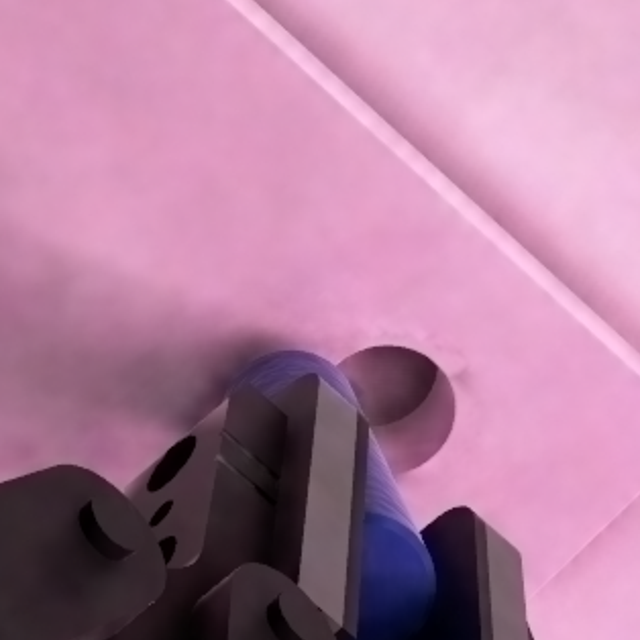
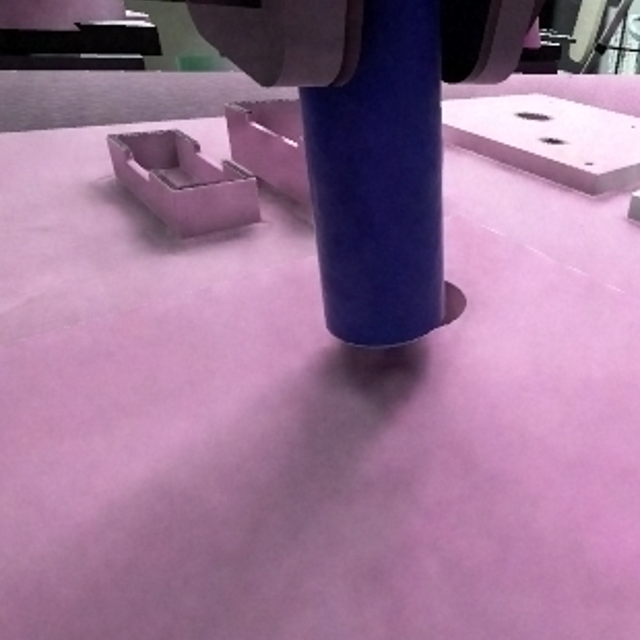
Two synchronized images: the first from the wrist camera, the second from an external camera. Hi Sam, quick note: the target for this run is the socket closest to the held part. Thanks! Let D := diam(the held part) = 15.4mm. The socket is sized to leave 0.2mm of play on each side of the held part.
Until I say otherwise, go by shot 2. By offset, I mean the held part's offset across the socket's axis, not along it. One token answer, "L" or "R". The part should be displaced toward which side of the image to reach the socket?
R
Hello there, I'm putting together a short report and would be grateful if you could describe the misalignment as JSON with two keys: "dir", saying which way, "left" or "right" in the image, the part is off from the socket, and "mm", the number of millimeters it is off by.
{"dir": "left", "mm": 4.0}
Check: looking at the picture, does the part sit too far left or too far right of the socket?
Too far left
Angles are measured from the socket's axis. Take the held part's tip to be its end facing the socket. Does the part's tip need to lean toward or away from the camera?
It needs to lean away from the camera.
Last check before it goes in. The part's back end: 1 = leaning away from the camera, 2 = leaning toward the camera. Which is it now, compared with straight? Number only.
1
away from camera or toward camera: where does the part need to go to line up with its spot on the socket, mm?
away from camera, 11.0 mm
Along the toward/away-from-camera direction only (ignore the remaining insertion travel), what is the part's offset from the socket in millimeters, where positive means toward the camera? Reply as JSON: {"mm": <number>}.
{"mm": 11.0}
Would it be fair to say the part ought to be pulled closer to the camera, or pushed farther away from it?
pushed
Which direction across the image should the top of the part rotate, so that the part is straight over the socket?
Right
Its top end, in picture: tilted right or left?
left
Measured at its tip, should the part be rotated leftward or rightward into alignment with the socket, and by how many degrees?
Leftward, 3°
